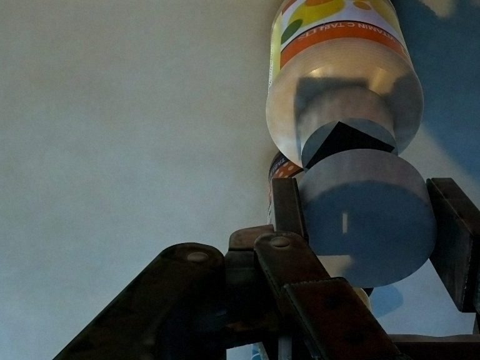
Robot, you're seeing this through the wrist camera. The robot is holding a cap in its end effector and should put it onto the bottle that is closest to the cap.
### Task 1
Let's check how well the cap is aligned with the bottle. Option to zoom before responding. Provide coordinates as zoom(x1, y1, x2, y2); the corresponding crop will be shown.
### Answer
zoom(230, 60, 480, 310)
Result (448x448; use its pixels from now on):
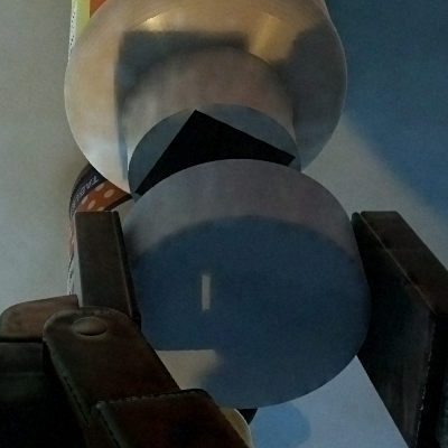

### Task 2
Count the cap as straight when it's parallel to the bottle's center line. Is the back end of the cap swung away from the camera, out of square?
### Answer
No
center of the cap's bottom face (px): (233, 259)

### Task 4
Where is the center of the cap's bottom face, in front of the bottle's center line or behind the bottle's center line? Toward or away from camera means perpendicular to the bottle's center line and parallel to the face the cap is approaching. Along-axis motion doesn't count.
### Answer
behind
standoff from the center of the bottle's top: 21 mm
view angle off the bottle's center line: 37 degrees
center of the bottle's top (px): (213, 175)
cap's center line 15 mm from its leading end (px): (239, 318)
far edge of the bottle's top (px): (222, 239)
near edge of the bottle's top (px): (203, 104)

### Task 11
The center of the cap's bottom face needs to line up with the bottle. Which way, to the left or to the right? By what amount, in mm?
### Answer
left, 1 mm

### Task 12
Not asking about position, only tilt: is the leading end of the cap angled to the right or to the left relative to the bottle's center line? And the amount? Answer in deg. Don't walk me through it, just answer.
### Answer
right, 1 degree
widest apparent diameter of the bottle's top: 174 px
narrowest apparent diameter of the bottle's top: 135 px
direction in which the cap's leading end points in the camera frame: [0.10, -0.58, 0.81]
